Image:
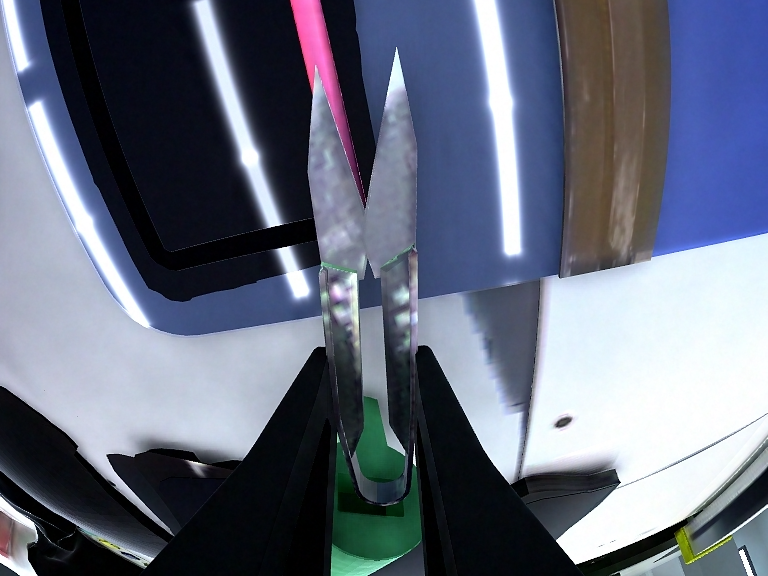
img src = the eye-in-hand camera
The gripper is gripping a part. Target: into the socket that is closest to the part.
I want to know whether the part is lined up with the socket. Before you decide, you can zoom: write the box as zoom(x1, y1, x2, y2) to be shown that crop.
zoom(300, 306, 570, 576)
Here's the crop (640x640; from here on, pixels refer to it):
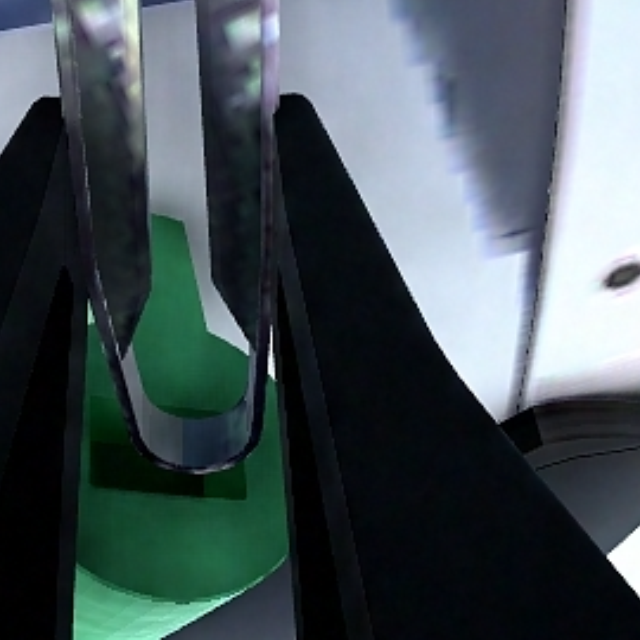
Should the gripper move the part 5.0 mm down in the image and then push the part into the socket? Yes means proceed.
No. That move goes the wrong way. Swing the part's rear end 22.2° right and 12.2° down in the image, pivoting on its leading end. Roll it 4.4° counterclockwise, as seen from its rear end. Shift the part 5.0 mm up in the image. Then guide it straight in.
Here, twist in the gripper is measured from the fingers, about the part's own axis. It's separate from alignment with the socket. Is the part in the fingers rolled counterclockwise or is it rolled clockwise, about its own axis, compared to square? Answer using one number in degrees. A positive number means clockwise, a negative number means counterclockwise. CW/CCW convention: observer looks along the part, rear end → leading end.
-1.4
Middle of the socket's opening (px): (168, 449)
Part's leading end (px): (197, 449)
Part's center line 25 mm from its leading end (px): (189, 311)
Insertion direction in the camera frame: [-0.35, 0.78, 0.52]
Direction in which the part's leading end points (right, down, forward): [0.03, 0.93, 0.37]
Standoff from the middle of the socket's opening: 11.6 mm
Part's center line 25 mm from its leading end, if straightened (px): (283, 357)
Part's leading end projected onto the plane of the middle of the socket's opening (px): (167, 481)
